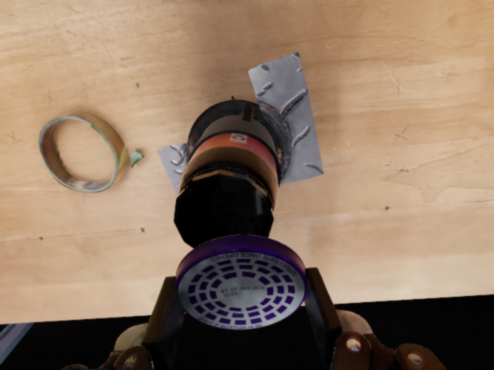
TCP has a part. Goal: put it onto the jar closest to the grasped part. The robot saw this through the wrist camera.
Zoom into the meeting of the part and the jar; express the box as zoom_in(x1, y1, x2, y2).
zoom_in(100, 100, 370, 370)
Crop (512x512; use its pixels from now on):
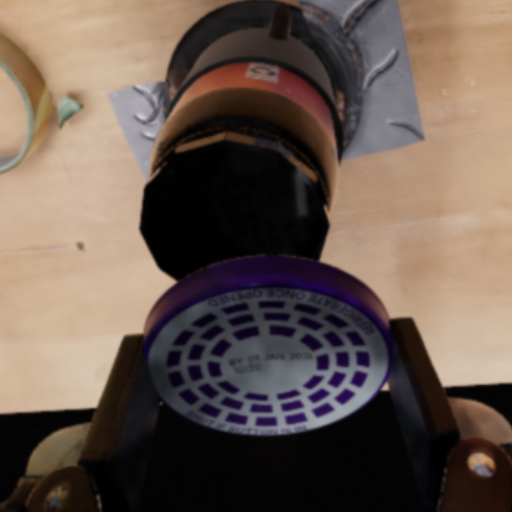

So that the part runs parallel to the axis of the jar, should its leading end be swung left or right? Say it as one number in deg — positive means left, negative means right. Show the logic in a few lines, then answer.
Leading end at x=268, y=342
10 mm back along its center line: x=269, y=376
If it were straight, that would be at x=266, y=372
The difference has a component of 3.4 px right
At about 3.89 px/mm, that's 3.4 / 3.89 = 0.9 mm
Its tail end leans asin(0.9 / 10) = 5° that way, so its leading end points left
So: -5

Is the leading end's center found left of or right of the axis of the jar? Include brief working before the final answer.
Leading end at x=268, y=342, jar at x=233, y=228
Gap along the axis ≈ 31.1 mm
Pushed straight on, it lands at x=273, y=272
Its miss has a component of 45.1 px right
Scale that way ≈ 3.09 px/mm
Offset = 45.1 / 3.09 = 14.6 mm
So: Right

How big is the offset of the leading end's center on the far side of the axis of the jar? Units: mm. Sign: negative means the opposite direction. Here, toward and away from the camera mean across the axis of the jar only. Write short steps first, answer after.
Leading end at x=268, y=342, jar at x=233, y=228
Gap along the axis ≈ 31.1 mm
Pushed straight on, it lands at x=273, y=272
Its miss has a component of 38.9 px away from the camera
Scale that way ≈ 2.56 px/mm
Offset = 38.9 / 2.56 = 15.2 mm
So: 15.2

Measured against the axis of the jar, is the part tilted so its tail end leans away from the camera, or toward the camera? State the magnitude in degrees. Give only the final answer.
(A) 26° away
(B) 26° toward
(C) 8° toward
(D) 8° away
D

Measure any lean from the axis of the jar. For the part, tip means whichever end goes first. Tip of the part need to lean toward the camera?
No
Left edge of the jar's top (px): x=137, y=215
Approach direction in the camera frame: [0.03, -0.42, 0.91]
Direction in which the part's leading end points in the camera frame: [-0.03, -0.56, 0.83]
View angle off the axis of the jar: 33°
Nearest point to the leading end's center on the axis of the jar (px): x=219, y=292
